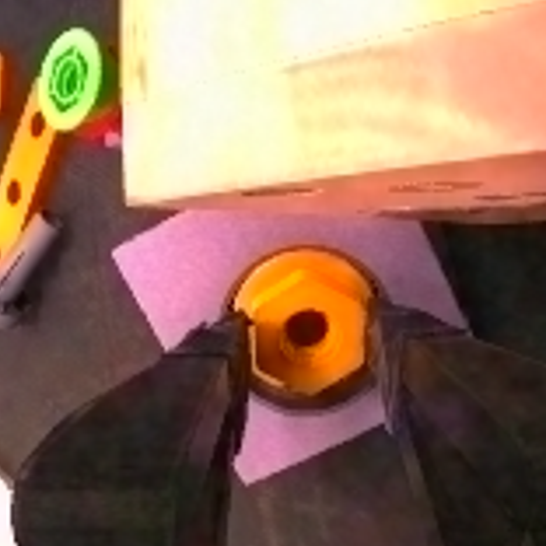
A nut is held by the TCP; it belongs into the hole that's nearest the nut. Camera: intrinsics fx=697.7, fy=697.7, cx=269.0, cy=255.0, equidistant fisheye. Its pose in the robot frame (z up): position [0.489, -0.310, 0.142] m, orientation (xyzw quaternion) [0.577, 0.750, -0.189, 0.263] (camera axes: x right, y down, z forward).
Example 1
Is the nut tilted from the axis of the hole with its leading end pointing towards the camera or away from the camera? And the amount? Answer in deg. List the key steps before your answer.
If it were straight, the nut would be seen about 16° from end-on
It's seen about 17° from end-on
Its back end leans 17 - 16 = 1° away from the camera, so its leading end points towards the camera
Final answer: 1° towards

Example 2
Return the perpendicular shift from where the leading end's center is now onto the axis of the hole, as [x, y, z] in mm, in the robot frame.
[3.9, 1.1, -0.9]

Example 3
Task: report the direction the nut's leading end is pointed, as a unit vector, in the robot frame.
[-0.01, -0.64, -0.77]

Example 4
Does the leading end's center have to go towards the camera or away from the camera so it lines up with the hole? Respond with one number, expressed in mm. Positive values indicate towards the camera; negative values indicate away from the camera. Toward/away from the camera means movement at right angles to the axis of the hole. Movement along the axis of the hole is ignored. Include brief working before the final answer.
Leading end at [305, 321], hole at [307, 334]
Gap along the axis ≈ 3.2 mm
Pushed straight in, it lands at [305, 317]
Its miss has a component of 16.8 px towards the camera
Scale that way ≈ 4.0 px/mm
Offset = 16.8 / 4.0 = 4.2 mm
Final answer: -4.2

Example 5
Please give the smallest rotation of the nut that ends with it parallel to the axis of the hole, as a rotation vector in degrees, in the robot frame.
[1, -1, 0]
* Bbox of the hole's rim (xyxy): [224, 252, 389, 411]
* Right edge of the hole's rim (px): [389, 320]
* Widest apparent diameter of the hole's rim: 166 px
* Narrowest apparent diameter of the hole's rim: 158 px
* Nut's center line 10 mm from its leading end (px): [308, 334]
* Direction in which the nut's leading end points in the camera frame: [-0.01, -0.20, 0.98]
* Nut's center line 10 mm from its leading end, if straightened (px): [307, 333]
